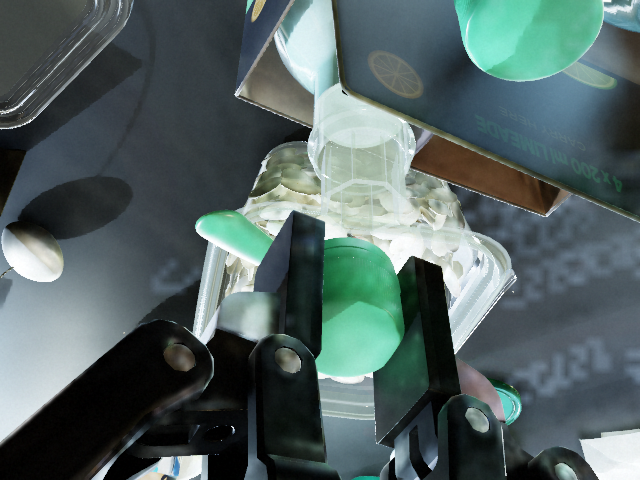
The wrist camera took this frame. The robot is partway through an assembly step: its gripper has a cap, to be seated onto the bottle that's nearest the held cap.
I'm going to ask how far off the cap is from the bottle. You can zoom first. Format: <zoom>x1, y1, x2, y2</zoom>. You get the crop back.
<zoom>190, 110, 480, 400</zoom>
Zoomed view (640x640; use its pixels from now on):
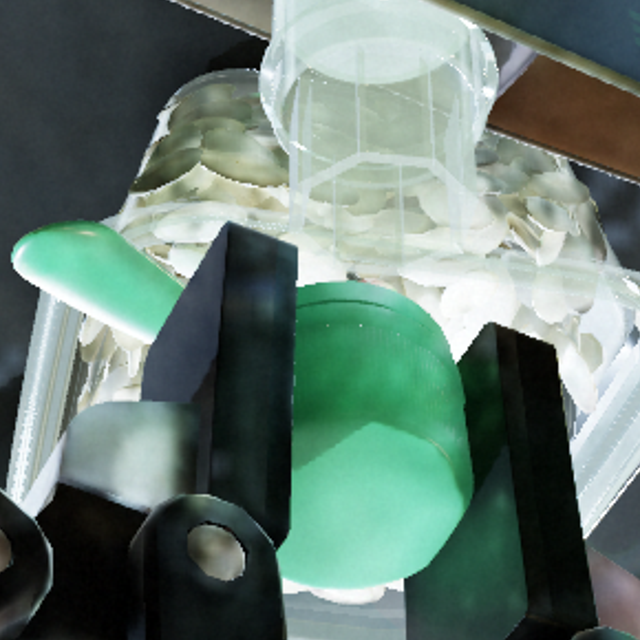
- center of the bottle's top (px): [382, 216]
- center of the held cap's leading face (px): [336, 374]
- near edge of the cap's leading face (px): [332, 279]
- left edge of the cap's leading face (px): [219, 379]
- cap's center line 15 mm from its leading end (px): [343, 472]
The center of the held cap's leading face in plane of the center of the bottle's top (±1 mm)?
no
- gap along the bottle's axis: 13.7 mm
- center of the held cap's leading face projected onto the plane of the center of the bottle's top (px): [335, 272]
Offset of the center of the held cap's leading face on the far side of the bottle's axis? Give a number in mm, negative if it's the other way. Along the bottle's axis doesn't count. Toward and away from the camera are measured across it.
9.1
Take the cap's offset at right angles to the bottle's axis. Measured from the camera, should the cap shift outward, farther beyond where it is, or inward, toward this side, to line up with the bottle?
Inward
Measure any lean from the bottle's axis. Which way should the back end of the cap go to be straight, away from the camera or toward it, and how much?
Away from the camera, 14 degrees.
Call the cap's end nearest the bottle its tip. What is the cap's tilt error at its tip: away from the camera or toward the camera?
The tip is off by 14° away from the camera.
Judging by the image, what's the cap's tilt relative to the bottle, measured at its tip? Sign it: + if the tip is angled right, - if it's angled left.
-2°
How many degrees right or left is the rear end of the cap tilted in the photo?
2° right.
